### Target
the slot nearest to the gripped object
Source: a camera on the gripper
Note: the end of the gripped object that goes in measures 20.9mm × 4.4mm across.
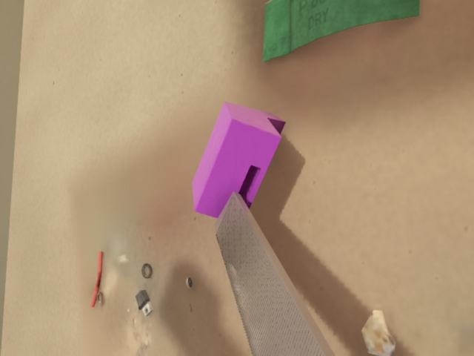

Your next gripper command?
Tilt the gripped object's back end 4.2 degrees left and 3.6 degrees farther from the camera, pivoting on its leading end. Roll it 9.7 degrees counterclockwise, as seen from its back end. Move the gripped object 13 mm right and 7 mm closer to the camera. Then guide it straight in.
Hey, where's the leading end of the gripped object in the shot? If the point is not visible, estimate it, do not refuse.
x=226, y=209
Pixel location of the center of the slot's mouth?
x=247, y=186
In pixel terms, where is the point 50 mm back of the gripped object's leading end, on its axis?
x=246, y=255
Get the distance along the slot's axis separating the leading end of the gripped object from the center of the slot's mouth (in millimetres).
3 mm
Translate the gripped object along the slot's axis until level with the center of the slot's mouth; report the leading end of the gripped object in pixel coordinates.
x=226, y=206
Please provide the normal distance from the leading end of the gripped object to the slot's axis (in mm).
15 mm
